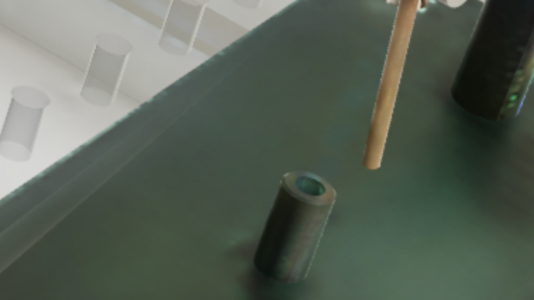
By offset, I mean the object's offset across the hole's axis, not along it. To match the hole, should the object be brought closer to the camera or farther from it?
Farther
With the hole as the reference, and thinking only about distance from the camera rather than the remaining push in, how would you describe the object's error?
Closer to the camera than the target
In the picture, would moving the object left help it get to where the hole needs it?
Yes
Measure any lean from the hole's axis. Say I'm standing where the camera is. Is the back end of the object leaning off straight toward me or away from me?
Away
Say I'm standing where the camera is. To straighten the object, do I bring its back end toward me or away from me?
Toward
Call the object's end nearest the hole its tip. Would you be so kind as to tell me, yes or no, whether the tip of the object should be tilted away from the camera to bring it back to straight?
Yes
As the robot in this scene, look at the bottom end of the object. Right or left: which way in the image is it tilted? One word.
right
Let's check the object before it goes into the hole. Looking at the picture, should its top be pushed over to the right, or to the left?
Right
